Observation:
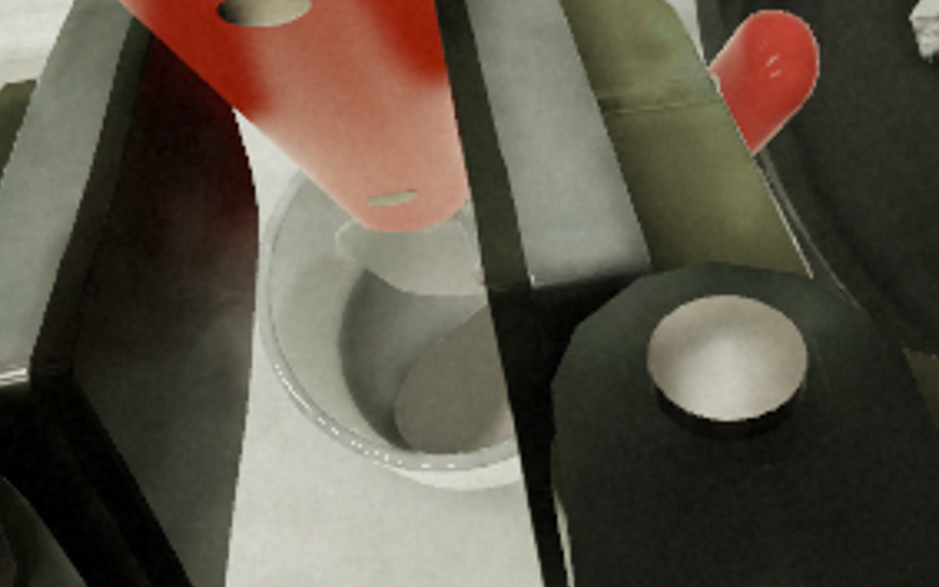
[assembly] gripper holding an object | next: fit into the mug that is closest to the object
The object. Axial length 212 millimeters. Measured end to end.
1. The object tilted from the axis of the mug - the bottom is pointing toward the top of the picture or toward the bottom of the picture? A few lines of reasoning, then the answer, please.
Bottom at [463, 292]
50 mm back along its center line: [445, 263]
If it were straight, that would be at [444, 234]
The difference has a component of 27.9 px toward the bottom of the picture
At about 5.7 px/mm, that's 27.9 / 5.7 = 4.9 mm
Its rear end leans asin(4.9 / 50) = 6° that way, so its bottom points toward the top of the picture
So: Up

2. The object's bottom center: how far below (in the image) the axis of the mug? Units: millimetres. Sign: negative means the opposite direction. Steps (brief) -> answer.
Bottom at [463, 292], mug at [440, 276]
Gap along the axis ≈ 2.5 mm
Pushed straight in, it lands at [464, 295]
Its miss has a component of 19.5 px toward the bottom of the picture
Scale that way ≈ 4.59 px/mm
Offset = 19.5 / 4.59 = 4.2 mm
So: 4.2

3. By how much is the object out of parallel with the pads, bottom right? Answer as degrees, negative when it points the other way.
0

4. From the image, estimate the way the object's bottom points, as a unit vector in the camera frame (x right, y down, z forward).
[0.06, 0.22, 0.97]

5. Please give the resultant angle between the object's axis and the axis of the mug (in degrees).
6°
